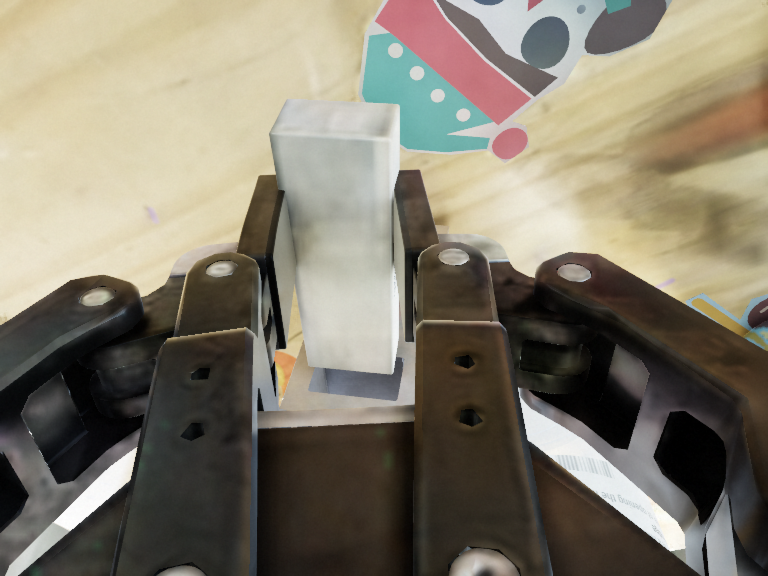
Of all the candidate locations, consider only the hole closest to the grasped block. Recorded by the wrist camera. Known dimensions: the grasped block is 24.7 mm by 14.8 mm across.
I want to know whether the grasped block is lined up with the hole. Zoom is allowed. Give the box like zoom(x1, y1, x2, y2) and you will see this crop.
zoom(240, 40, 630, 430)
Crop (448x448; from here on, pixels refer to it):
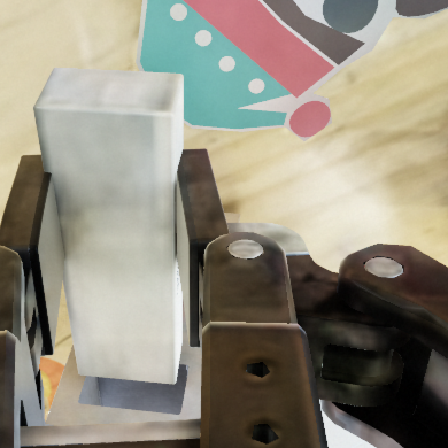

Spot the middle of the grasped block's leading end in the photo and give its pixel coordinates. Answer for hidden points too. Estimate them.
x=131, y=357

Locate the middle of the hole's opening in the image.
x=134, y=383

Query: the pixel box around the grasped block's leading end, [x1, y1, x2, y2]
[77, 331, 182, 385]

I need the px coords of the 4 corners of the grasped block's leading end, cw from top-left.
x=90, y=331, x=182, y=340, x=175, y=385, x=77, y=376

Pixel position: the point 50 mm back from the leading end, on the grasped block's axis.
x=119, y=201

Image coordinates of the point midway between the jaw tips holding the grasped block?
x=118, y=196

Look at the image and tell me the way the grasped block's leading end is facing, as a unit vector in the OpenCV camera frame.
[0.01, 0.71, 0.71]

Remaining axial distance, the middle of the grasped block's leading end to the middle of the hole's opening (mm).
3 mm

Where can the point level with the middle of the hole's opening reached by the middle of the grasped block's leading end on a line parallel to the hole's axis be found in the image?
x=132, y=365

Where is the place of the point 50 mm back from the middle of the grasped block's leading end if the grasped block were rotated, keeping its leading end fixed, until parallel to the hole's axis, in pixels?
x=114, y=196

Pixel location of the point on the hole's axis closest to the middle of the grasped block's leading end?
x=133, y=376

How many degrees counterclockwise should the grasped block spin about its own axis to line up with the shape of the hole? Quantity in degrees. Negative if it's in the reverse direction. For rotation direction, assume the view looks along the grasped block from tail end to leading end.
-2

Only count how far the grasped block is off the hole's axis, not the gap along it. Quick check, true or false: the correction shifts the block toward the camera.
True

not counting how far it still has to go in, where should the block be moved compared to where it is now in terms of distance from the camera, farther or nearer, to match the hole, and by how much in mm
nearer, 6 mm

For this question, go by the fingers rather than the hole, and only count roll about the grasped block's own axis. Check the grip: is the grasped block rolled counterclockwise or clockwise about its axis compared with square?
clockwise

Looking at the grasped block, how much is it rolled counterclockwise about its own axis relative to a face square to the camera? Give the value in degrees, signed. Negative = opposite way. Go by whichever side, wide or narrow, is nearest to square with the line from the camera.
-13

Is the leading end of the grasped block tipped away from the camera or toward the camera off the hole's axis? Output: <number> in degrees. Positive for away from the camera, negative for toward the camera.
2

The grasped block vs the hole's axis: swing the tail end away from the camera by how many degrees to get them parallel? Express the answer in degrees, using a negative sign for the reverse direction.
2

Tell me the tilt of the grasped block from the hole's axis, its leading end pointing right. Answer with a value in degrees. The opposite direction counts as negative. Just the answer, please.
-1
